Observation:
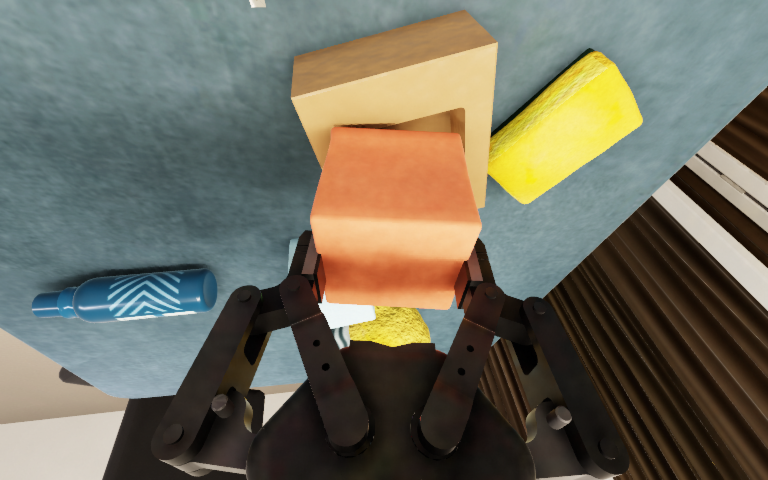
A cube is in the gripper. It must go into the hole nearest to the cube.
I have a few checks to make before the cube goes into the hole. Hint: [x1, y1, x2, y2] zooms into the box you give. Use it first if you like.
[240, 50, 530, 340]
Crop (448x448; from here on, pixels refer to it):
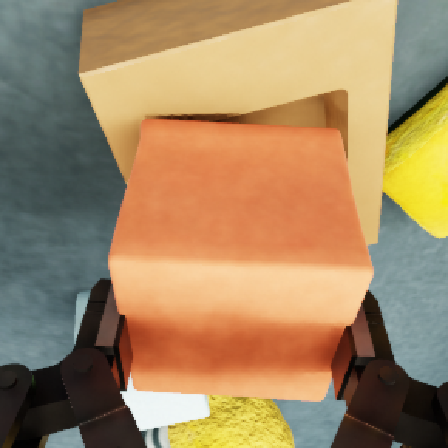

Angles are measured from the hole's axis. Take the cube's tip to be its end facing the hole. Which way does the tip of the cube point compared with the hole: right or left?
Right

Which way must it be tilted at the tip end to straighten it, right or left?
left

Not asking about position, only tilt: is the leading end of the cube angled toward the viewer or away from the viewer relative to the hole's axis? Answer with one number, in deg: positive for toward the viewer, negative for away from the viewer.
-3

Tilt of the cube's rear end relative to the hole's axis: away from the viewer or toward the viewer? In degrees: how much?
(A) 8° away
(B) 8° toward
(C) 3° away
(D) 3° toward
D

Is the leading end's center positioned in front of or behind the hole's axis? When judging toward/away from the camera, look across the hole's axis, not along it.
in front

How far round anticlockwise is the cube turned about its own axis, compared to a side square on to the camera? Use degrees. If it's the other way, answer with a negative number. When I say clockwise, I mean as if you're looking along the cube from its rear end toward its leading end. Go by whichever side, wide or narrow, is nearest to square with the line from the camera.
-3

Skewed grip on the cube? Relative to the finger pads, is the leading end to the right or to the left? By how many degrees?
0°

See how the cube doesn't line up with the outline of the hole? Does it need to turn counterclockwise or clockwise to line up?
counterclockwise

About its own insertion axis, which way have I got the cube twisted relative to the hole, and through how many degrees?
Clockwise, through 13 degrees.

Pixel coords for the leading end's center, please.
(235, 199)

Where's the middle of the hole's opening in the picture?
(260, 191)

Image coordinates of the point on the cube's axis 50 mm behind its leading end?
(233, 294)

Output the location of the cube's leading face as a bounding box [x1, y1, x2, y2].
[141, 116, 340, 263]

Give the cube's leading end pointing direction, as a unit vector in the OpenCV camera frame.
[0.02, -0.76, 0.65]

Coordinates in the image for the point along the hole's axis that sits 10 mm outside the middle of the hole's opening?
(265, 206)

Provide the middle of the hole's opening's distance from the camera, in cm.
21.1 cm

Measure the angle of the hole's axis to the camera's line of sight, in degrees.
40°

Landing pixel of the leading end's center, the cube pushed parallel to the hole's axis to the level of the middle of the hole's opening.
(232, 188)

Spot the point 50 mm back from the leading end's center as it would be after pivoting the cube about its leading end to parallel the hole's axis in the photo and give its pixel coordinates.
(258, 294)
